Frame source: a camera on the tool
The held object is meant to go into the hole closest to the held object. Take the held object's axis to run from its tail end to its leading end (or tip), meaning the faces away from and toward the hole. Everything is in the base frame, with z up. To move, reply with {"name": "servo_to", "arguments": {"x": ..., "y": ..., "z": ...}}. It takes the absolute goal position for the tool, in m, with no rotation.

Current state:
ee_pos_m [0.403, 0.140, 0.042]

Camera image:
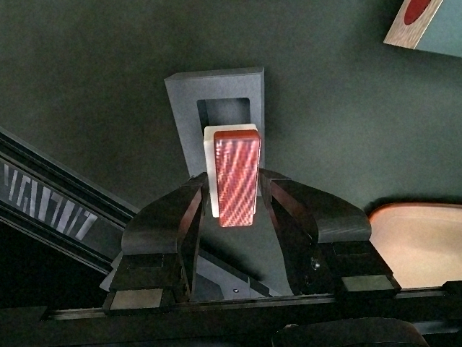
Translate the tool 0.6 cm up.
{"name": "servo_to", "arguments": {"x": 0.403, "y": 0.140, "z": 0.048}}
